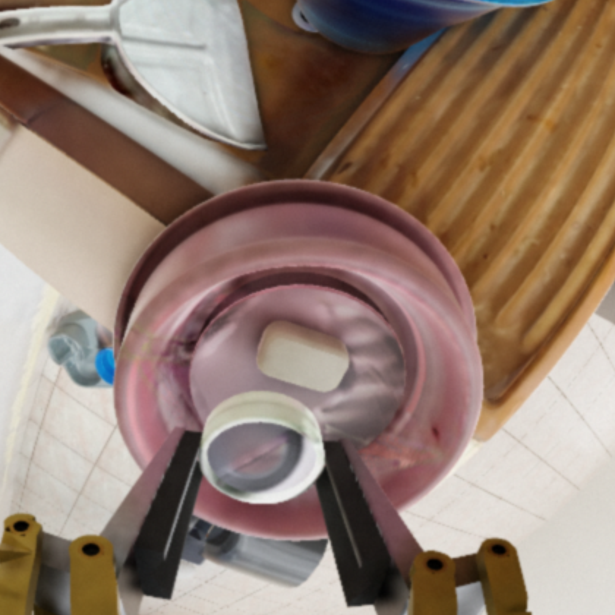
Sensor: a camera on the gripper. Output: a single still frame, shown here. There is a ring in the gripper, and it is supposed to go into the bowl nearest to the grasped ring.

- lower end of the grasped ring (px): [262, 438]
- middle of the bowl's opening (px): [302, 440]
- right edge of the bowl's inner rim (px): [462, 428]
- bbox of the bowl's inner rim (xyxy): [130, 266, 465, 536]
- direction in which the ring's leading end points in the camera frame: [-0.05, -0.30, 0.95]
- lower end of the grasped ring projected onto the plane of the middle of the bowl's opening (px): [262, 435]
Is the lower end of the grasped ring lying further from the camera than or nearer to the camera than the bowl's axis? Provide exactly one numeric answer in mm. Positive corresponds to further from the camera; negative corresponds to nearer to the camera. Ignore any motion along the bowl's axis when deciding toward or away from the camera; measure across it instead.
-3.0
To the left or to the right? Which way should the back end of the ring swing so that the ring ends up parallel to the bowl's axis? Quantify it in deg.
left, 1°
